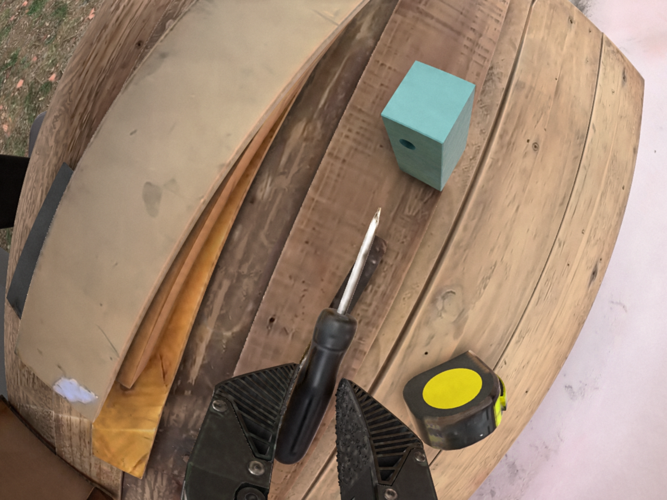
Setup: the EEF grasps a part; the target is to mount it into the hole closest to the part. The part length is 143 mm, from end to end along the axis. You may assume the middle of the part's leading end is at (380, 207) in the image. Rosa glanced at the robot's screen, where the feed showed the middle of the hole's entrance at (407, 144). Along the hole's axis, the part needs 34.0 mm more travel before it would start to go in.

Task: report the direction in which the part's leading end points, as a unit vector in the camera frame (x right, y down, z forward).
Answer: [0.35, -0.94, -0.01]
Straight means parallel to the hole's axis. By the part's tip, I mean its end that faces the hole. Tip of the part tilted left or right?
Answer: Left
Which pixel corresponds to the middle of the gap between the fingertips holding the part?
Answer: (316, 378)
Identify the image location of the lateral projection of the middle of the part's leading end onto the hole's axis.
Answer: (371, 203)
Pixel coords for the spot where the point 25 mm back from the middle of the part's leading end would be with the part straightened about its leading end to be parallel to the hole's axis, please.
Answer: (352, 253)
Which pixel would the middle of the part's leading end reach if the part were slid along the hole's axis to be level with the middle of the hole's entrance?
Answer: (416, 147)
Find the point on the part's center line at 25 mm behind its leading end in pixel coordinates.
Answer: (361, 258)
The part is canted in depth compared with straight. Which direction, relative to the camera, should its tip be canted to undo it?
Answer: Toward the camera
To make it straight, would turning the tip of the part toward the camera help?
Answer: Yes
